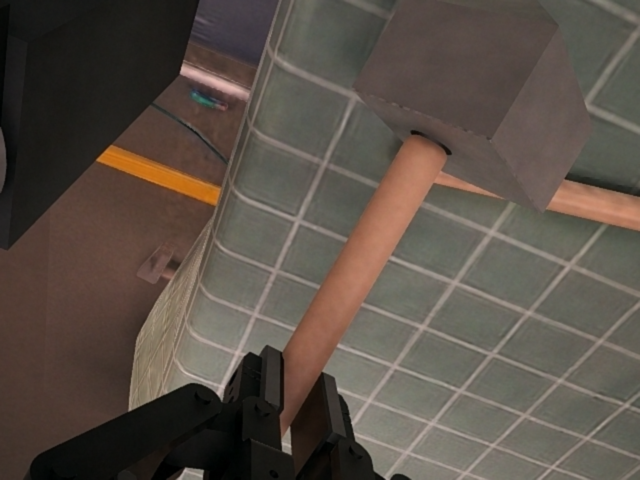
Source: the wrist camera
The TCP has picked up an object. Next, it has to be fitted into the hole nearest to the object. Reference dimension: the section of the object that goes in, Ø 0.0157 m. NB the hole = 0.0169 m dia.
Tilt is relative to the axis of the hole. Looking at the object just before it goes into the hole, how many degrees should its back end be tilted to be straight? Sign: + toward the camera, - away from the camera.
+5°
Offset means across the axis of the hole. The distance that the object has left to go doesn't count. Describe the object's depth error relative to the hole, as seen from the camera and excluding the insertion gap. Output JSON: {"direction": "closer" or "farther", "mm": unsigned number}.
{"direction": "closer", "mm": 7.2}
